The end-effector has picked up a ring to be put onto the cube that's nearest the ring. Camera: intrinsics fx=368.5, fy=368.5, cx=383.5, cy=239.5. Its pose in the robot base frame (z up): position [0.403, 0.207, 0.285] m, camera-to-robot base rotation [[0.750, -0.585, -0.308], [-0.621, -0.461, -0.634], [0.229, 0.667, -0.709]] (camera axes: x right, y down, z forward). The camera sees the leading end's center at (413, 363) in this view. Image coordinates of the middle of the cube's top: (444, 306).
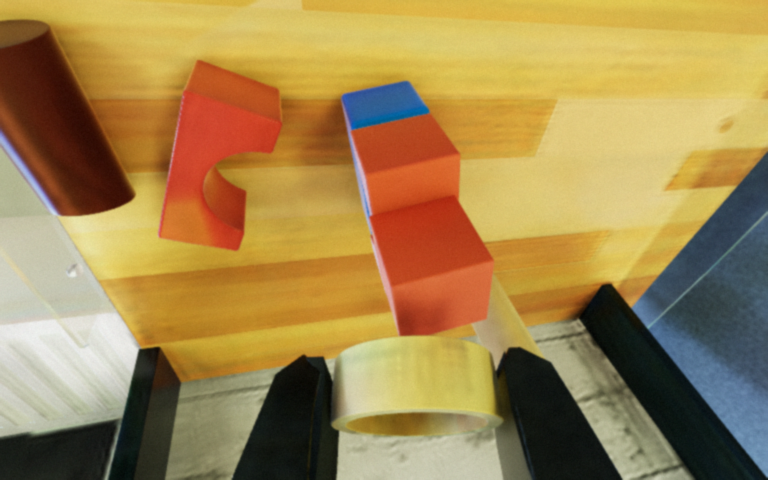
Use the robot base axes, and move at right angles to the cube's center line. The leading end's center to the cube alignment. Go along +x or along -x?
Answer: +x
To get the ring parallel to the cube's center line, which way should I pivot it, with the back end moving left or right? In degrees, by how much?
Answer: 15.3° right
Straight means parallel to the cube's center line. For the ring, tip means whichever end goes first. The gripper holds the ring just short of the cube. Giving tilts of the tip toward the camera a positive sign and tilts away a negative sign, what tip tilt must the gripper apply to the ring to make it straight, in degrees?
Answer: -7.9°
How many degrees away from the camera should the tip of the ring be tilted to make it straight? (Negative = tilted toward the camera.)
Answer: 7.9°
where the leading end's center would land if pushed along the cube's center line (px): (398, 318)
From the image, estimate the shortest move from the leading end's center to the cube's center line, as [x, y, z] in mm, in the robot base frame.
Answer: [11.7, -7.7, 0.0]
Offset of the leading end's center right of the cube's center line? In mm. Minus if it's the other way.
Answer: -13.8
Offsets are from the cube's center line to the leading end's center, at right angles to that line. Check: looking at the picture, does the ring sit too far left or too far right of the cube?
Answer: Too far left
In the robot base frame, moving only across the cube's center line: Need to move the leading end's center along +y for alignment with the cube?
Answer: no
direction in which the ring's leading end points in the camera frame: [-0.01, -0.82, 0.58]
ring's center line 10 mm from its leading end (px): (415, 404)
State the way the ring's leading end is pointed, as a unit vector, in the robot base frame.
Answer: [0.29, 0.02, -0.96]
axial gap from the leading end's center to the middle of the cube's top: 14.4 mm
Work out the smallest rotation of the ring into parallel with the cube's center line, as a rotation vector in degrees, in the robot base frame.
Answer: [-1, 17, 0]
